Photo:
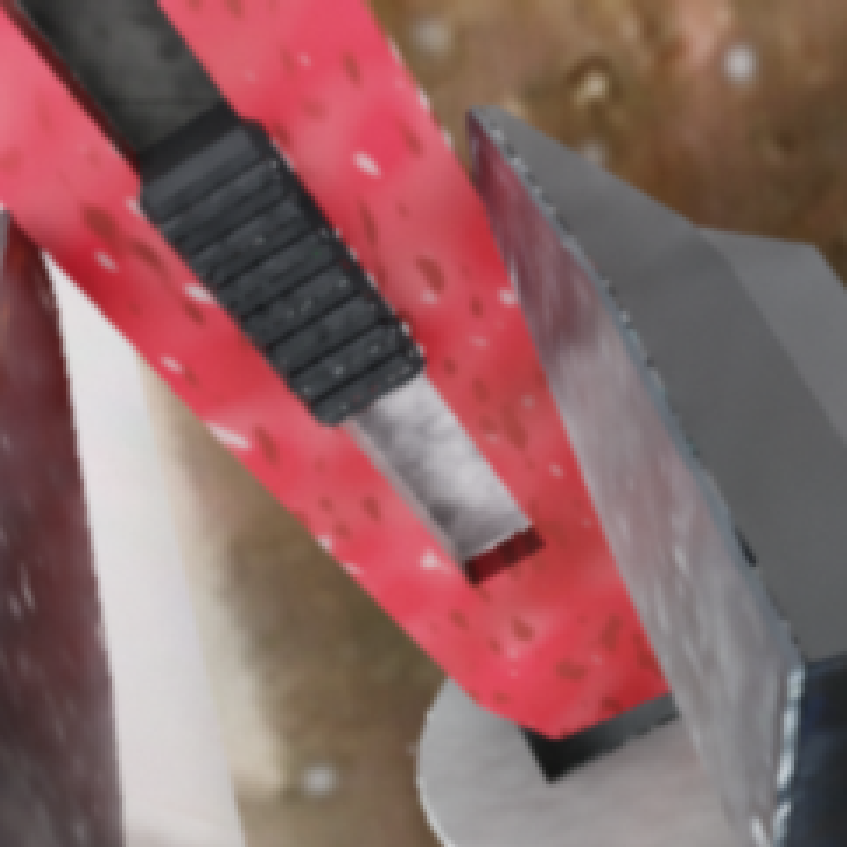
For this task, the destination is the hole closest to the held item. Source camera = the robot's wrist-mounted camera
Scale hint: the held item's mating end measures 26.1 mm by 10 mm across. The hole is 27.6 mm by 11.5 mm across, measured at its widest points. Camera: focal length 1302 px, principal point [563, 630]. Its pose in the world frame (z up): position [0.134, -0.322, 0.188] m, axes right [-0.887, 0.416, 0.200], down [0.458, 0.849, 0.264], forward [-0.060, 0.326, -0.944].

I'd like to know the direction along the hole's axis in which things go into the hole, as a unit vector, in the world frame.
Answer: [0.00, 0.94, -0.33]

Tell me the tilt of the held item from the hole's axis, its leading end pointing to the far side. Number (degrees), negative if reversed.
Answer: 9

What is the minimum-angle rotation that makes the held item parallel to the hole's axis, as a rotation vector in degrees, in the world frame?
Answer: [8, -3, -9]

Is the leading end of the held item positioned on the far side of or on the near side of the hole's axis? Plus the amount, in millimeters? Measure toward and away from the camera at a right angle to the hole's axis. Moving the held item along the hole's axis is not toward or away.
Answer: Near side, 0.1 mm

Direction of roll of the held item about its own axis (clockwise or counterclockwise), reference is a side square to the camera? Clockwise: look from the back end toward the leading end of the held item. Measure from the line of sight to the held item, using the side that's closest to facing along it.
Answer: Clockwise

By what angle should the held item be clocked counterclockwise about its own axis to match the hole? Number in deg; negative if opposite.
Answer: 8

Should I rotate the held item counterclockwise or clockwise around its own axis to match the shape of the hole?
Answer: Counterclockwise

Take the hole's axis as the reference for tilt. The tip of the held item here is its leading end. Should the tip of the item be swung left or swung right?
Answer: It should be swung left.

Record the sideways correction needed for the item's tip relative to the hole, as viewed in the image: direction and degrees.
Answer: Left, 8°

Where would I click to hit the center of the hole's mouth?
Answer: [640, 695]

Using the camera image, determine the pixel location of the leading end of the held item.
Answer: [631, 672]

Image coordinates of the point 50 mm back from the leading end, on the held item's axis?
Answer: [405, 358]

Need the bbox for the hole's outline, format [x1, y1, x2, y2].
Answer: [517, 613, 770, 784]

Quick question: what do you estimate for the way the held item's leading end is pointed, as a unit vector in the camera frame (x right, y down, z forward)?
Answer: [0.42, 0.55, 0.73]

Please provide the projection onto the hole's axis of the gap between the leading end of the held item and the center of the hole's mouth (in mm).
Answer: 3.9 mm

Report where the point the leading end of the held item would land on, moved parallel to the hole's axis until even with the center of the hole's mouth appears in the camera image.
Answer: [641, 696]

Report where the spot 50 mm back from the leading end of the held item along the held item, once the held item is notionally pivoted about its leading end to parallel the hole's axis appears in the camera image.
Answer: [464, 277]
